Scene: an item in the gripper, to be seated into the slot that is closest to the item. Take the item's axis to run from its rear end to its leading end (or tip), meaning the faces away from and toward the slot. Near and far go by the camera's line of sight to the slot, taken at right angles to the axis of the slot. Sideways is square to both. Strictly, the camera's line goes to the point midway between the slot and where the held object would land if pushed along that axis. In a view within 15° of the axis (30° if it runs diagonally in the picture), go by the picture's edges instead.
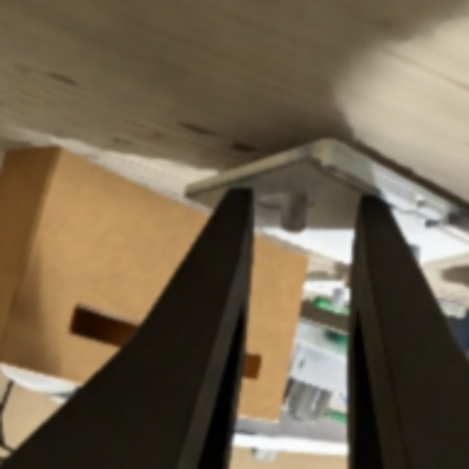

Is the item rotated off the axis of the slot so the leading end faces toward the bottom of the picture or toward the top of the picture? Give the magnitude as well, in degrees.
9° down
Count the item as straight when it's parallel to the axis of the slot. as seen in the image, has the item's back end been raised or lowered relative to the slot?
it's been raised.
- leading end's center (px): x=287, y=236
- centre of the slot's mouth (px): x=175, y=347
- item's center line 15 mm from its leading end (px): x=364, y=218
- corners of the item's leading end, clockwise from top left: x=185, y=186, x=370, y=263, x=369, y=273, x=183, y=198
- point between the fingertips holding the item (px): x=304, y=219
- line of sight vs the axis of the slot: 41°
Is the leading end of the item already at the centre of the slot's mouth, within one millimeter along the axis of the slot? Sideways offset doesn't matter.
no
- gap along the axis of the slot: 29 mm
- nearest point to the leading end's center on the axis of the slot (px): x=298, y=367
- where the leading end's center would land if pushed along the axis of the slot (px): x=166, y=234
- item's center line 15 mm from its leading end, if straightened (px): x=367, y=234
